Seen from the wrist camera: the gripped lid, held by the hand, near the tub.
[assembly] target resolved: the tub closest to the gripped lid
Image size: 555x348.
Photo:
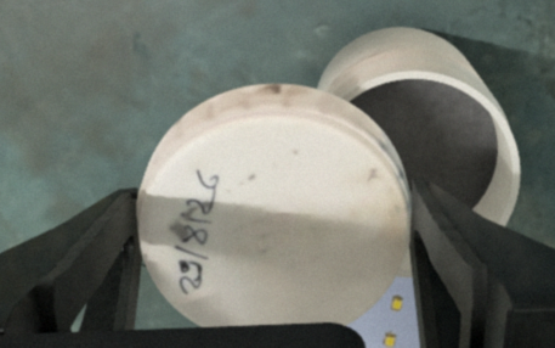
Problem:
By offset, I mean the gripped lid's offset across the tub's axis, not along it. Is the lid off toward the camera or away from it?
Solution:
away
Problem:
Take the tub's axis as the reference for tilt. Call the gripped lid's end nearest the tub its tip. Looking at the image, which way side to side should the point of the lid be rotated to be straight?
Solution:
Right
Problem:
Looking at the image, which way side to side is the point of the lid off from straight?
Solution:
Left
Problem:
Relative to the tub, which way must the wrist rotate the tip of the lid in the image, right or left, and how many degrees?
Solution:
Right, 4 degrees
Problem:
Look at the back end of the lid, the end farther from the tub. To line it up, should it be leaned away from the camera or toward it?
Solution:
Toward it
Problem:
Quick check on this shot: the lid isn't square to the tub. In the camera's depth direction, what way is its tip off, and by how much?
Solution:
Toward the camera, 12°
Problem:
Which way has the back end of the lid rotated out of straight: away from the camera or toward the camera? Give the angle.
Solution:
Away from the camera, 12°
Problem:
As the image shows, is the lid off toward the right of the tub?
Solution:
No
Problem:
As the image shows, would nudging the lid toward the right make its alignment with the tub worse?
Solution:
No
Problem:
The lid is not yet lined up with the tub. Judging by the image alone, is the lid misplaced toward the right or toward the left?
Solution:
Toward the left
